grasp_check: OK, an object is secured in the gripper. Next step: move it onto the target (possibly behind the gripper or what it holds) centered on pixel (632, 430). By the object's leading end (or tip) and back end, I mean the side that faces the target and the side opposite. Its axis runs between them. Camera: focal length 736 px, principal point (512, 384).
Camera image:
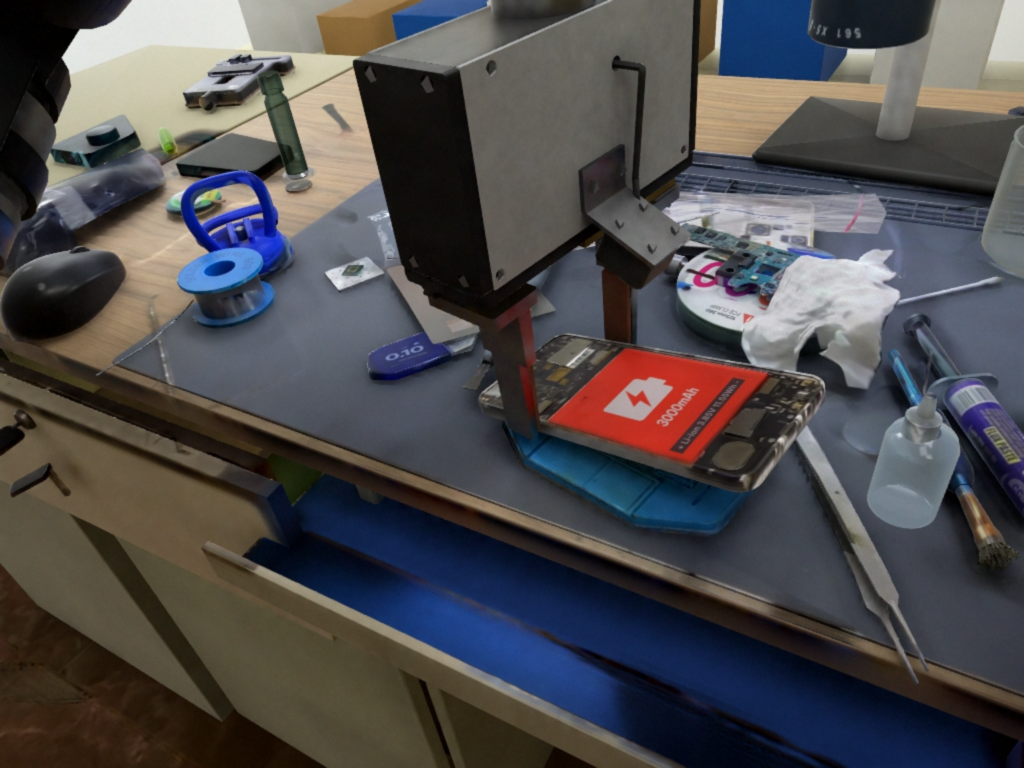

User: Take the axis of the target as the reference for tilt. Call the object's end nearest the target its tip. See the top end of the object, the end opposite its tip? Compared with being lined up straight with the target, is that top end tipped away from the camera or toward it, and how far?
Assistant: Away from the camera, 6 degrees.

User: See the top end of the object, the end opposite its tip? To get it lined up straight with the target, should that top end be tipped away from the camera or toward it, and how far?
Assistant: Toward the camera, 6 degrees.

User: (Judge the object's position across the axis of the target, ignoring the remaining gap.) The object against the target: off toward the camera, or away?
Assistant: toward the camera

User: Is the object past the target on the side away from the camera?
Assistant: No

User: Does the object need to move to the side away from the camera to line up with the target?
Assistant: Yes

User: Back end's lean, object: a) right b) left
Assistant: b

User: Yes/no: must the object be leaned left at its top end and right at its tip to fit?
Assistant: no

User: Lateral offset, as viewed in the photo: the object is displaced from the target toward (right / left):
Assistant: Right
